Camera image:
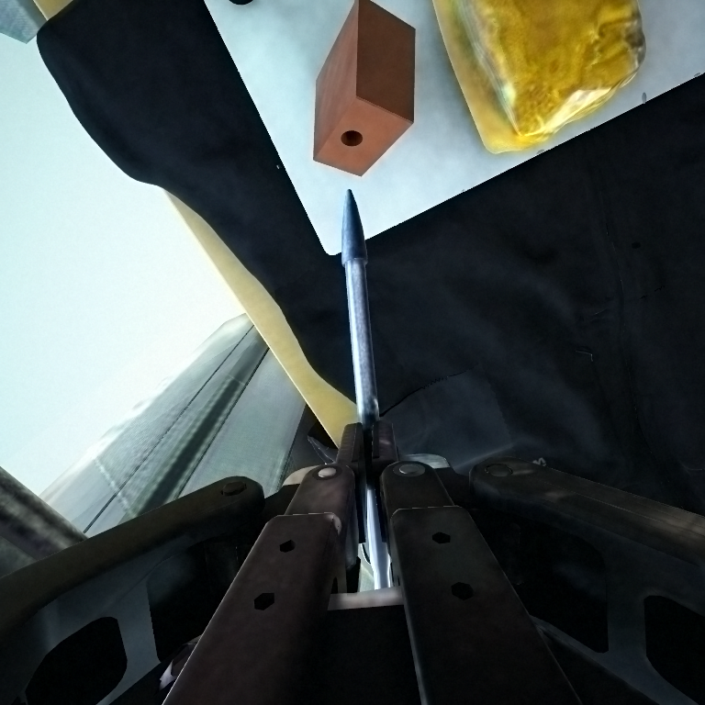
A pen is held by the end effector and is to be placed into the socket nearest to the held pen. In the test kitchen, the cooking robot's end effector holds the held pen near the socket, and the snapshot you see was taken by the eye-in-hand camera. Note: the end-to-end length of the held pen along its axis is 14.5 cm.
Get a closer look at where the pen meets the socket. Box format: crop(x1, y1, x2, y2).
crop(220, 40, 470, 290)
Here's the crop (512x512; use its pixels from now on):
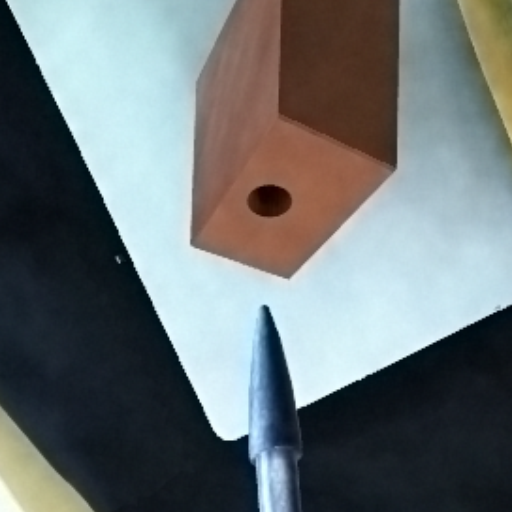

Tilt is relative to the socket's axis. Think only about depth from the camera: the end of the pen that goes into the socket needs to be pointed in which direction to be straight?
Toward the camera

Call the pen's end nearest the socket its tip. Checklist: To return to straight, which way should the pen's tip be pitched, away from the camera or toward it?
The tip should be pitched 4° toward the camera.

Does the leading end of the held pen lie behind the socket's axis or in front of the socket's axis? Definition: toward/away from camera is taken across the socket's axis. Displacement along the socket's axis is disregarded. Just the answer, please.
in front

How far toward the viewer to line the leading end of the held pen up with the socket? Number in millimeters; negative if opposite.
-5.5

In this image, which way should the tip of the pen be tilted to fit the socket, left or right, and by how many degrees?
Right, 6 degrees

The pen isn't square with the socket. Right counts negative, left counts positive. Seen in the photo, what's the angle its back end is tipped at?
-6°

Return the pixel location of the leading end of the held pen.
[263, 308]

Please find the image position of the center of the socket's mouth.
[269, 201]

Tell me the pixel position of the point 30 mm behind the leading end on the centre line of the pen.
[276, 460]

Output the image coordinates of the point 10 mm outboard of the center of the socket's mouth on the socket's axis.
[268, 250]

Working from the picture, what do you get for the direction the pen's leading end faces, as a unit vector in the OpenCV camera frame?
[-0.08, -0.99, 0.14]

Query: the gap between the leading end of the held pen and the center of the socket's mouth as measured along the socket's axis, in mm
25.0 mm

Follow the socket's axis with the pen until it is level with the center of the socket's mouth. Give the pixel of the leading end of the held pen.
[267, 181]

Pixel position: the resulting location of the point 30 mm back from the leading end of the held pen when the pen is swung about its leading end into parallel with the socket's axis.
[259, 464]
